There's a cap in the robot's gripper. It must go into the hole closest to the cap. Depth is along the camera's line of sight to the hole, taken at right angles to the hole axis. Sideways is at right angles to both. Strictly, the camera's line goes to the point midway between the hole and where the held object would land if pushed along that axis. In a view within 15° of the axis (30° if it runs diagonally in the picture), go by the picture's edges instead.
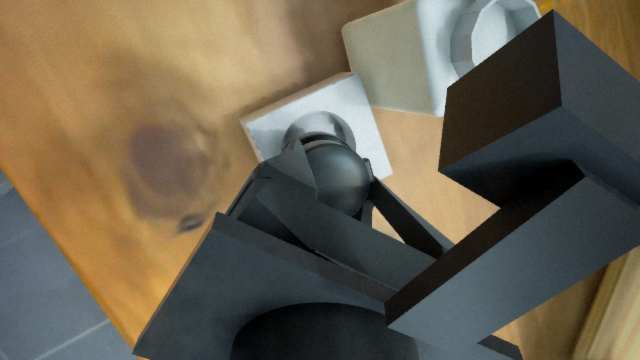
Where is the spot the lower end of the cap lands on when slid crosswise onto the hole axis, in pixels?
[324, 152]

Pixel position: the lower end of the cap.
[315, 169]

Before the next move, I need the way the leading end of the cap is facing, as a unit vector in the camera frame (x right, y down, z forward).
[-0.22, -0.30, 0.93]

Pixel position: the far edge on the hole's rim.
[350, 168]

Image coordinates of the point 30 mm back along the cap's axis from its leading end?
[328, 186]

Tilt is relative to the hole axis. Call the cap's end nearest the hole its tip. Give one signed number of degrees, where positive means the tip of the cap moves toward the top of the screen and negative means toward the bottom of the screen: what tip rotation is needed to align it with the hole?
-6

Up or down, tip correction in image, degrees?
Down 6°

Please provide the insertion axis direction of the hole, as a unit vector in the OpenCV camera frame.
[-0.32, -0.23, 0.92]

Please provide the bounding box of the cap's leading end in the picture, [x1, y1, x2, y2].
[276, 130, 353, 205]

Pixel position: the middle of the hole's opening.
[320, 150]

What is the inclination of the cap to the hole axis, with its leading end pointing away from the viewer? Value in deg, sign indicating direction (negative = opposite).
3
